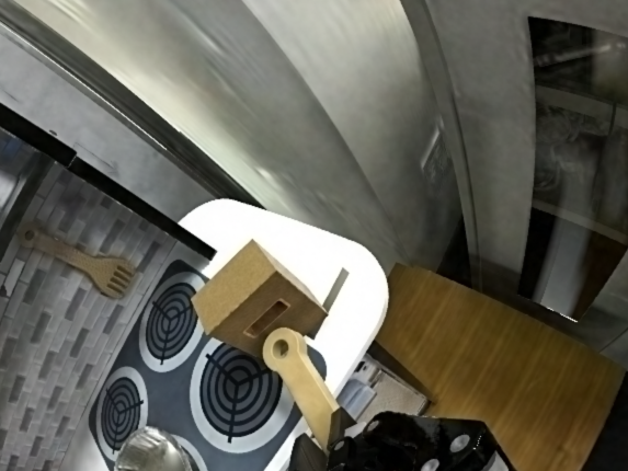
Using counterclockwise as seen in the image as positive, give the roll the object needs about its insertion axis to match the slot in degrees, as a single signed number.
-5.7
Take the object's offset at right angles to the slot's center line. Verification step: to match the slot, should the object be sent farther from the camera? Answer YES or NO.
NO
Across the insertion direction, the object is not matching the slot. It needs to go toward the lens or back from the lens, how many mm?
Toward the lens, 7 mm.
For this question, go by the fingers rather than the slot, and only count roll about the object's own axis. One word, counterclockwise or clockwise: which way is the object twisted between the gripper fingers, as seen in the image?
counterclockwise
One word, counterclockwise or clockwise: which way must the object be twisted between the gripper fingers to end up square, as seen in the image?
clockwise
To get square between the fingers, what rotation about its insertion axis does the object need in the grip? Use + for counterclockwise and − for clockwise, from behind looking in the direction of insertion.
-3.7°
